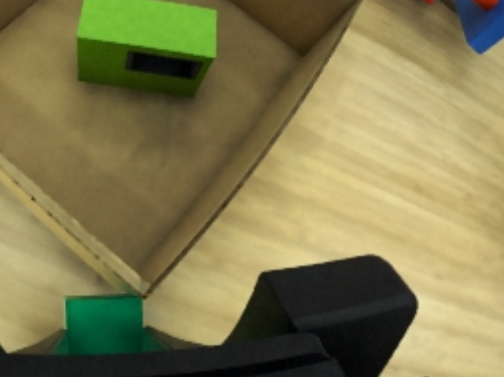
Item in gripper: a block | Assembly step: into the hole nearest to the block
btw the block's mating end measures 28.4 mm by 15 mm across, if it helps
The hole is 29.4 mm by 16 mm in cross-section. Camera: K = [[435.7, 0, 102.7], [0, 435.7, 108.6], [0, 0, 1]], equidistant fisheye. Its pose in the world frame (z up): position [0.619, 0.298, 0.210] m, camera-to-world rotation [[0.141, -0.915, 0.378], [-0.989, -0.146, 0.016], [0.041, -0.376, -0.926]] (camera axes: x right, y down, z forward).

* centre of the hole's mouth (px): [163, 65]
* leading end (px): [101, 296]
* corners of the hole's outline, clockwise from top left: [133, 52], [197, 62], [190, 78], [130, 69]
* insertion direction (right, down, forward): [0.14, -0.91, 0.38]
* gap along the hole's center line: 104.8 mm
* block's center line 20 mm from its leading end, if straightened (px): [94, 346]
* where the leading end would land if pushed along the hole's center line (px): [134, 54]
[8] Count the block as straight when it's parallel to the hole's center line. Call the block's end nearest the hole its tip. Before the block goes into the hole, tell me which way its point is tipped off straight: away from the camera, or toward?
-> Toward
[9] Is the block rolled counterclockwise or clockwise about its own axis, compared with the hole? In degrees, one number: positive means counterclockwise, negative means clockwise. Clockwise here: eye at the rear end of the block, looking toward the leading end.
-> -6
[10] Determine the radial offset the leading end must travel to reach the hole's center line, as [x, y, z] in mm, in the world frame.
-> [0.0, -14.0, -6.4]
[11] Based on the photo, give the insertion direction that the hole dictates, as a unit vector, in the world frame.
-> [1.00, 0.00, 0.00]
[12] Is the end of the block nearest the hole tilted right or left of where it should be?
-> left
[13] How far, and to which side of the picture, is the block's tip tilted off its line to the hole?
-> 9° to the left
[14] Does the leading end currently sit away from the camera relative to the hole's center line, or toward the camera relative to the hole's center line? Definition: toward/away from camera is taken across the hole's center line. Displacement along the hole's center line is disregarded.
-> toward
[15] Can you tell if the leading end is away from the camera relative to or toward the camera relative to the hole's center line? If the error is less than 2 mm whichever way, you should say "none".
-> toward
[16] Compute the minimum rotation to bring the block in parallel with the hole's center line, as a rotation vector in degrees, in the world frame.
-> [0, 4, -10]
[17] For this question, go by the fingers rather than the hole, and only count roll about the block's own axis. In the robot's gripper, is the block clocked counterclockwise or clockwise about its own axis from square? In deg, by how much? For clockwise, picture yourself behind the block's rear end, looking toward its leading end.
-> clockwise, 7°
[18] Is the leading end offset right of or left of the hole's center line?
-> left
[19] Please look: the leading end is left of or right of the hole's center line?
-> left
